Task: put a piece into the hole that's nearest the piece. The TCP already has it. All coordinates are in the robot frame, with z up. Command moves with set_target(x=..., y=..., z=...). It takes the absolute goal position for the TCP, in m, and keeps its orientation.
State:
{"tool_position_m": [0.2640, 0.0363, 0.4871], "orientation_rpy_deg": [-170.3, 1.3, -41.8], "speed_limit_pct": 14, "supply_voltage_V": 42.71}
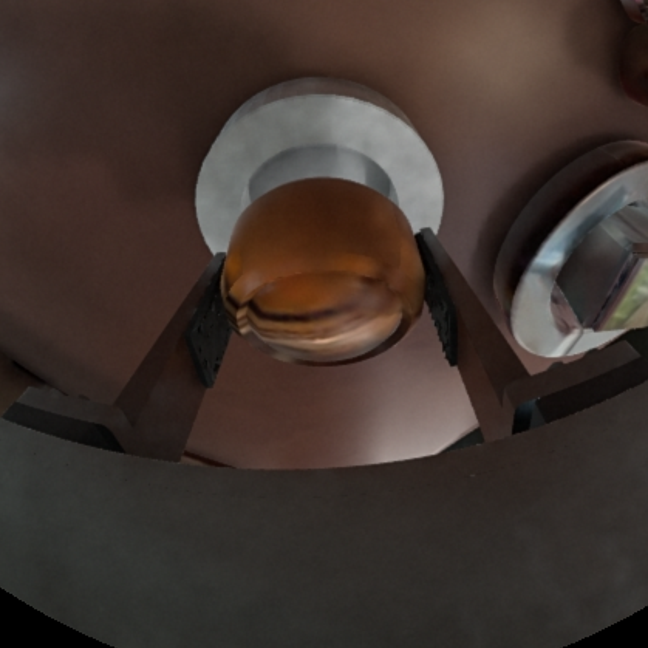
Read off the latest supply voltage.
42.71 V
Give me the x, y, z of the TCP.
[0.2640, 0.0363, 0.4871]
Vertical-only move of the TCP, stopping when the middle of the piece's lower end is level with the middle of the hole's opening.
set_target(x=0.2640, y=0.0363, z=0.4554)
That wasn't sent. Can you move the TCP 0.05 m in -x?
set_target(x=0.2140, y=0.0363, z=0.4871)
